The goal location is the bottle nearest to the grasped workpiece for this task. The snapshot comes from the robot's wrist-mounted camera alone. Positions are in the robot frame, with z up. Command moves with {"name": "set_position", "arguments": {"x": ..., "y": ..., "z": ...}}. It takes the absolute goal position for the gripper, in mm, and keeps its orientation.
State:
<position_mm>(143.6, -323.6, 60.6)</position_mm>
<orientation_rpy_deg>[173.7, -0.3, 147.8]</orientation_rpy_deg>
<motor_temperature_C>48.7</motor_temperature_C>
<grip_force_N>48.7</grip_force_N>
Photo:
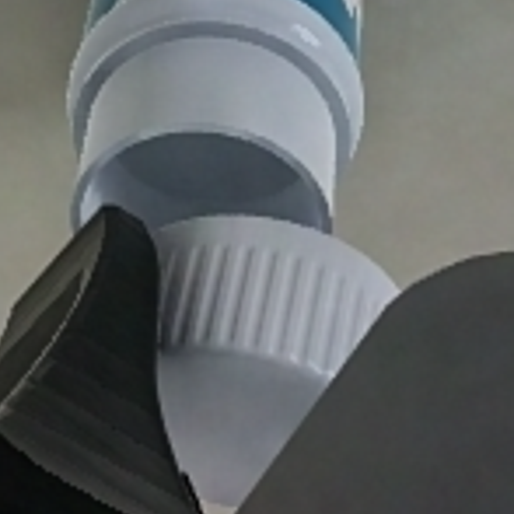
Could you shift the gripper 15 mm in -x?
{"name": "set_position", "arguments": {"x": 128.6, "y": -323.6, "z": 60.6}}
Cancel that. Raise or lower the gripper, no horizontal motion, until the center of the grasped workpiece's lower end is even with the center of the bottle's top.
{"name": "set_position", "arguments": {"x": 143.6, "y": -323.6, "z": 56.3}}
